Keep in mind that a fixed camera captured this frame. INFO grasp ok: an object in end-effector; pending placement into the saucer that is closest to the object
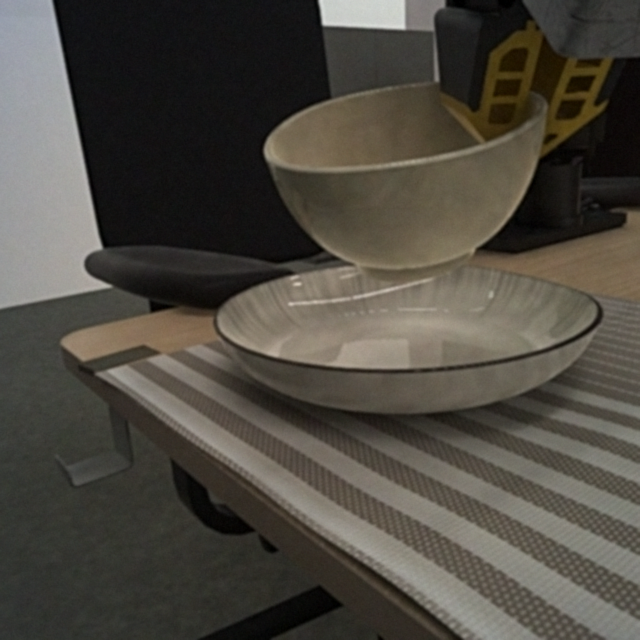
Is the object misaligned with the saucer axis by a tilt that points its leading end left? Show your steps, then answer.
Leading end at (414, 255)
50 mm back along its center line: (401, 155)
If it were straight, that would be at (412, 148)
The difference has a component of 11.3 px left
At about 2.22 px/mm, that's 11.3 / 2.22 = 5.1 mm
Its top leans asin(5.1 / 50) = 6° that way, so its leading end points right
Answer: No
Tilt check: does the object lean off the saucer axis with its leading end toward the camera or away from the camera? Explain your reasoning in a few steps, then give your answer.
If it were straight, the object would be seen about 79° from end-on
It's seen about 63° from end-on
Its top leans 79 - 63 = 16° toward the camera, so its leading end points away from the camera
Answer: Away
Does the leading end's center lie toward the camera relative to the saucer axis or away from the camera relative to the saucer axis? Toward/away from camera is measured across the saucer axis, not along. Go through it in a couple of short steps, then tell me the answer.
Leading end at (414, 255), saucer at (400, 305)
Gap along the axis ≈ 23.3 mm
Pushed straight in, it lands at (414, 301)
Its miss has a component of 3.7 px away from the camera
Scale that way ≈ 0.55 px/mm
Offset = 3.7 / 0.55 = 6.7 mm
Answer: Away
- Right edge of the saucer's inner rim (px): (588, 301)
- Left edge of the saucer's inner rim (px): (225, 308)
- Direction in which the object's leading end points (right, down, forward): [0.19, 0.83, 0.52]
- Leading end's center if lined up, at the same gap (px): (399, 258)
